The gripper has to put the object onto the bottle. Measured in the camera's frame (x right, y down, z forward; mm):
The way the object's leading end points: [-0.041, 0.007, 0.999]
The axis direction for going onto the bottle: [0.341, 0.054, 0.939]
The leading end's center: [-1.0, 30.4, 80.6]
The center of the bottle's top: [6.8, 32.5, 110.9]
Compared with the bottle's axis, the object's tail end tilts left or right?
right
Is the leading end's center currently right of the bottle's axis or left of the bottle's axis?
right
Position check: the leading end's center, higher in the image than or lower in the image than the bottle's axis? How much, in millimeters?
higher, 0.3 mm
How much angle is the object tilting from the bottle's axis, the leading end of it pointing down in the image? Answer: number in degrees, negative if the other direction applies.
-3
